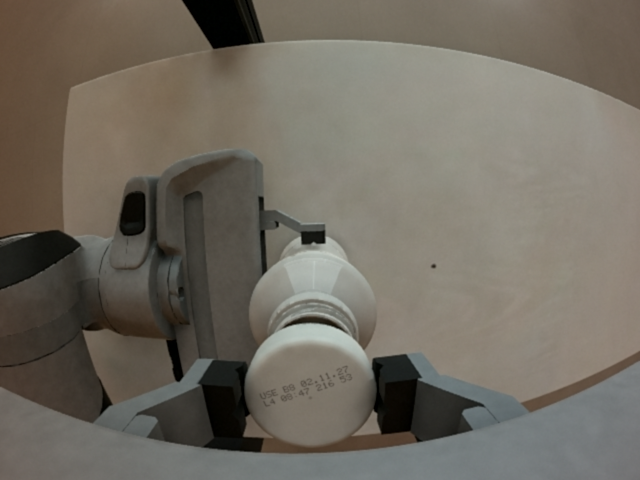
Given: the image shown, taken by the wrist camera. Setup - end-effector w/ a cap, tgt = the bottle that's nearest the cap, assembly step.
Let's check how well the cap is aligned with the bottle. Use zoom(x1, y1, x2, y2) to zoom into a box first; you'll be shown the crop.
zoom(190, 250, 420, 480)
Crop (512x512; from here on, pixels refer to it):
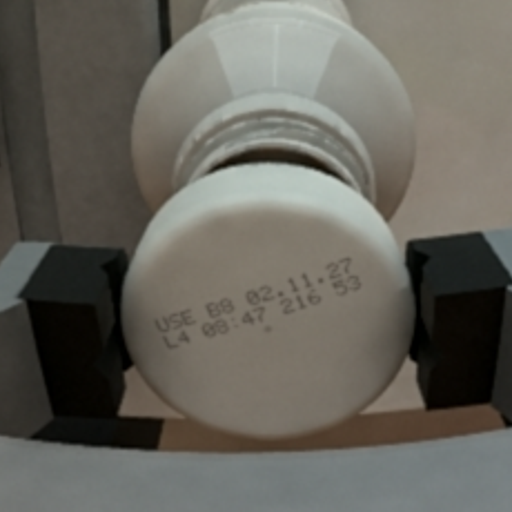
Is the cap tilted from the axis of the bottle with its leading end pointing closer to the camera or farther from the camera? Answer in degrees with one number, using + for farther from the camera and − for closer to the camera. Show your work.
If it were straight, the cap would be seen about 32° from end-on
It's seen about 26° from end-on
Its back end leans 32 - 26 = 6° closer to the camera, so its leading end points farther from the camera
=> +6
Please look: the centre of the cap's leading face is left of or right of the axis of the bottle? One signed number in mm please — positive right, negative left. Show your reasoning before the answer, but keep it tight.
Leading end at (268, 288), bottle at (272, 228)
Gap along the axis ≈ 23.3 mm
Pushed straight on, it lands at (269, 219)
Its miss has a component of 3.2 px left
Scale that way ≈ 5.73 px/mm
Offset = 3.2 / 5.73 = 0.6 mm
=> -0.6
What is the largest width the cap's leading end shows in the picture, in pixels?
267 px
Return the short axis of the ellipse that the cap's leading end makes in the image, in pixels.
232 px
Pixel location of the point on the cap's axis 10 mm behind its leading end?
(267, 321)
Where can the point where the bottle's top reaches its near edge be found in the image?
(274, 140)
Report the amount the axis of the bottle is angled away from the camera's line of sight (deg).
27 deg
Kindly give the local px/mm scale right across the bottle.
5.7
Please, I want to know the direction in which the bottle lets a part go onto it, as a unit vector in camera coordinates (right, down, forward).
[-0.02, -0.10, 1.00]
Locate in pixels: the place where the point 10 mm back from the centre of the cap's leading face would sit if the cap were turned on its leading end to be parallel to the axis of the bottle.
(267, 328)
